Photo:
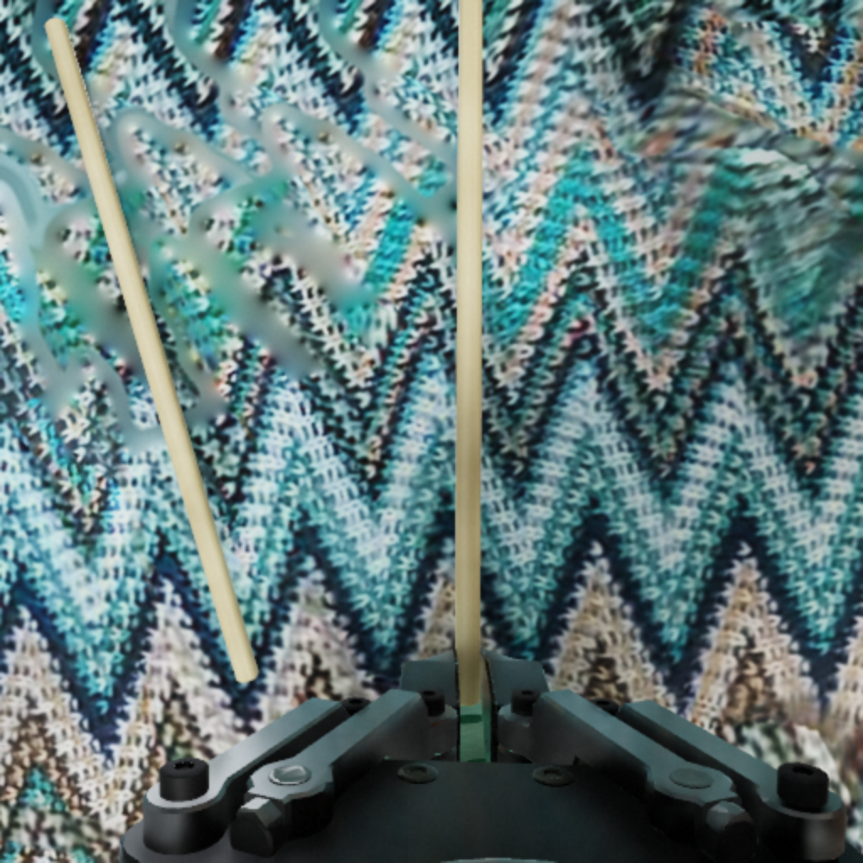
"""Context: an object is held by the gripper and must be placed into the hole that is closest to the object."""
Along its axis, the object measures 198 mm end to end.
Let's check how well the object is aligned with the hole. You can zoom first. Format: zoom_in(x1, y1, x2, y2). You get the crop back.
zoom_in(380, 580, 580, 780)
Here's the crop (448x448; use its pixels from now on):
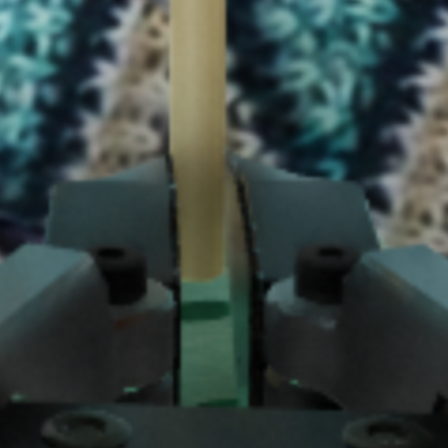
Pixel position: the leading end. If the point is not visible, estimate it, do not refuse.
(196, 278)
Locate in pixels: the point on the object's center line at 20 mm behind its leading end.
(197, 96)
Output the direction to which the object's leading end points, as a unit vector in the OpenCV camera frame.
[-0.01, 1.00, -0.06]
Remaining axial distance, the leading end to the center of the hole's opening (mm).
4.7 mm
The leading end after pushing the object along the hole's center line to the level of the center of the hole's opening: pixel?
(199, 320)
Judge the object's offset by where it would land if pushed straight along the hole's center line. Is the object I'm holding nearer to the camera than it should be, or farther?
It's nearer than it should be.
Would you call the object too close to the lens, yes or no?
Yes
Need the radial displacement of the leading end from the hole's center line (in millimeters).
3.2 mm
